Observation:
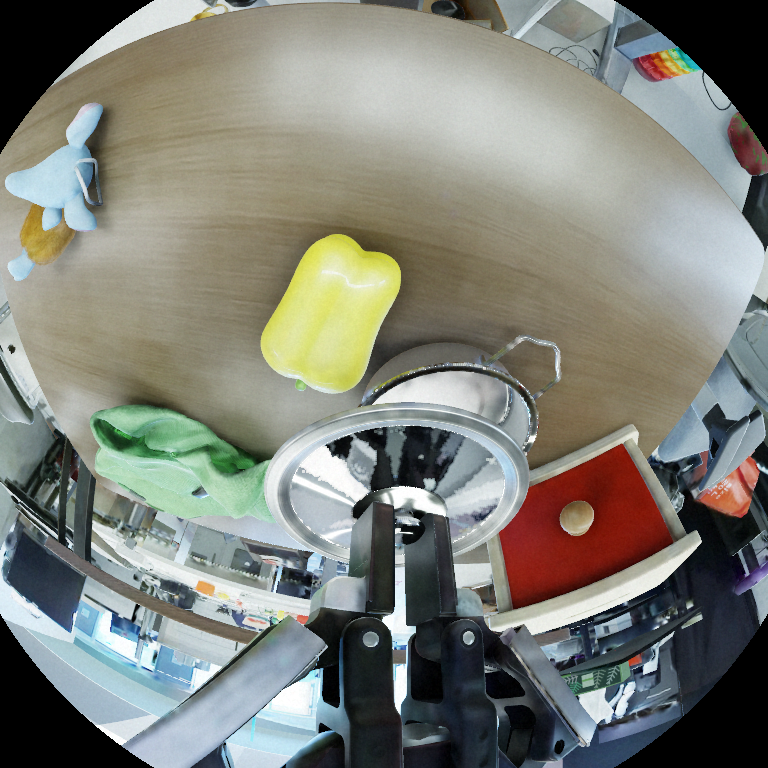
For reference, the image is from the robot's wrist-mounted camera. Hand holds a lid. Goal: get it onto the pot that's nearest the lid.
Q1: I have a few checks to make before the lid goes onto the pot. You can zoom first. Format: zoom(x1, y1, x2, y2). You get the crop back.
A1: zoom(100, 230, 550, 680)
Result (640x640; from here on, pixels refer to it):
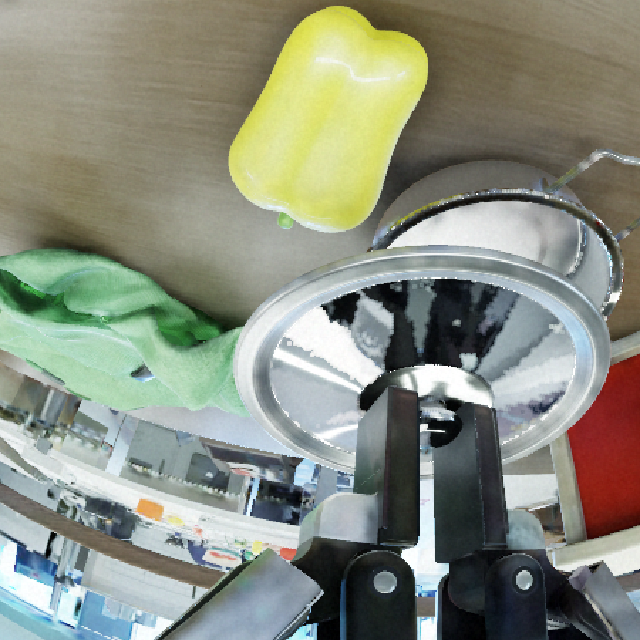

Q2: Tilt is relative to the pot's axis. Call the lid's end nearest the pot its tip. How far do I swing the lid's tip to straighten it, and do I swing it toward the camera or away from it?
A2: 5°, toward the camera

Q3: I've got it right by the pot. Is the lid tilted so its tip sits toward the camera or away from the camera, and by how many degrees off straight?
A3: Tip away from the camera, 5°

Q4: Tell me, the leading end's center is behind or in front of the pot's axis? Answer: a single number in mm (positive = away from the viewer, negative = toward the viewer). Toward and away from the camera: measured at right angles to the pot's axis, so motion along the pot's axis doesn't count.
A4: -19

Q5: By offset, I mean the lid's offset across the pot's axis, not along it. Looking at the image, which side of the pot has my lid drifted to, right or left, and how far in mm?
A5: Left, 22 mm

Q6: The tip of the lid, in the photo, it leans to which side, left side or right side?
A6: left

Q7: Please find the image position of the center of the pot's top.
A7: (491, 307)

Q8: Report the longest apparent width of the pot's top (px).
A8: 276

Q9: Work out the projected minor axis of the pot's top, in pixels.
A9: 187

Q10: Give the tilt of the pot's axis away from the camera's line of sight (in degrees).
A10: 50

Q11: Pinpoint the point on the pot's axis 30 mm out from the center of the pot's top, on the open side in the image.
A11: (501, 378)

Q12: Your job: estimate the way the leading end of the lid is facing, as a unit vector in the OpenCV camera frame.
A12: [-0.02, -0.53, 0.85]

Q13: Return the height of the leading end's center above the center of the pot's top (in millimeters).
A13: 44

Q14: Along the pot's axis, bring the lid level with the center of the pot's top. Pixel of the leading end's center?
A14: (423, 276)
